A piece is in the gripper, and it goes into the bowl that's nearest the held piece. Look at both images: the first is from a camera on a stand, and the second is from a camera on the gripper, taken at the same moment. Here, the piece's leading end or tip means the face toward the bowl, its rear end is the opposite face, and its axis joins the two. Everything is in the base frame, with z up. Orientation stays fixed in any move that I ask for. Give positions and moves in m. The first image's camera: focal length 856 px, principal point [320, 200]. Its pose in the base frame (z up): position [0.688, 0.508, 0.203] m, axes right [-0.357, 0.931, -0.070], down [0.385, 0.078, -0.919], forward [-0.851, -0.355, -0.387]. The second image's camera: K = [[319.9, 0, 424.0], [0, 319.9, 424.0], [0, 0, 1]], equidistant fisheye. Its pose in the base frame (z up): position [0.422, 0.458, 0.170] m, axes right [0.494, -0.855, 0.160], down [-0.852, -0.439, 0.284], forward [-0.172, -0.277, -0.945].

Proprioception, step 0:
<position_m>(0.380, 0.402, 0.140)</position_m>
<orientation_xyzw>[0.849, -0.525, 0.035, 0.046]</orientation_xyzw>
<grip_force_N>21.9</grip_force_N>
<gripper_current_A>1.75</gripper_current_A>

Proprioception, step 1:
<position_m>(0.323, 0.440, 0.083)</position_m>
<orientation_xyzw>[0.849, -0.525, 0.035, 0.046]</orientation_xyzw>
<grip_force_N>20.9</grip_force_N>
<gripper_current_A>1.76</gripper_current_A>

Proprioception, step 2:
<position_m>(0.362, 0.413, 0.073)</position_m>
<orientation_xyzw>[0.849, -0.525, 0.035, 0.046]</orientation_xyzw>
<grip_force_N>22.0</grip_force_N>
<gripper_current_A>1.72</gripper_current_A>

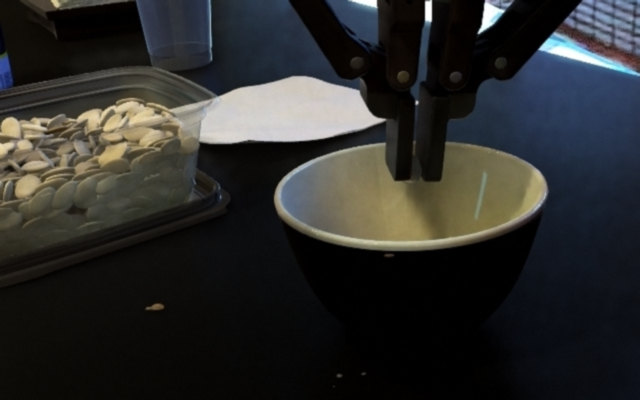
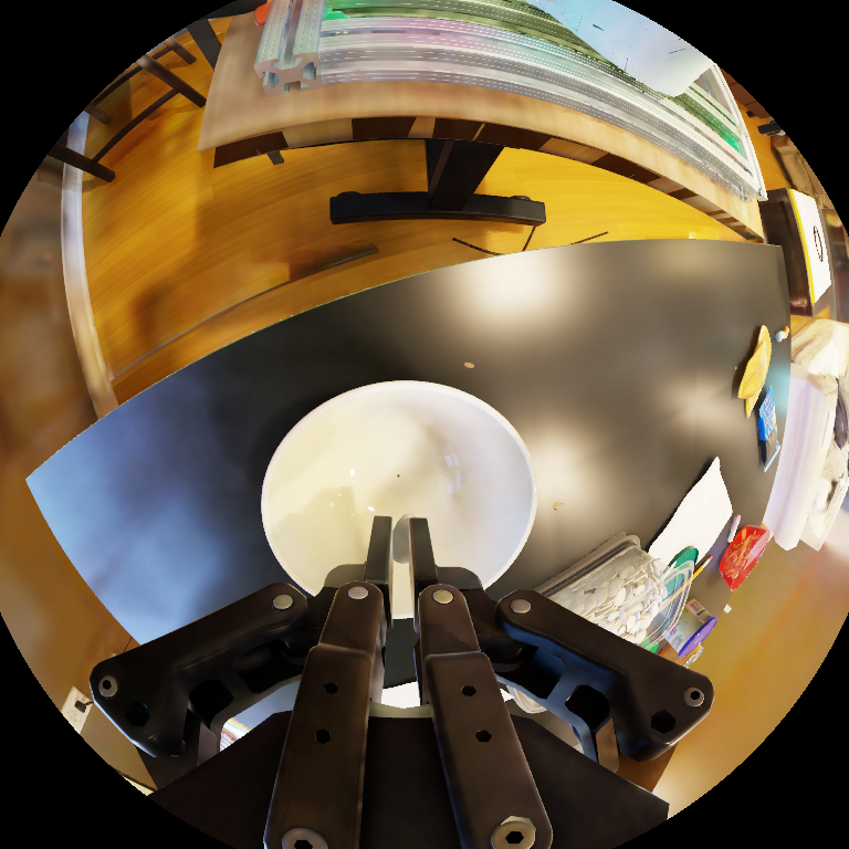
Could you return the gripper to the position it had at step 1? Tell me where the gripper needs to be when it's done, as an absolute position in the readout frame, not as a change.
(0.323, 0.440, 0.083)
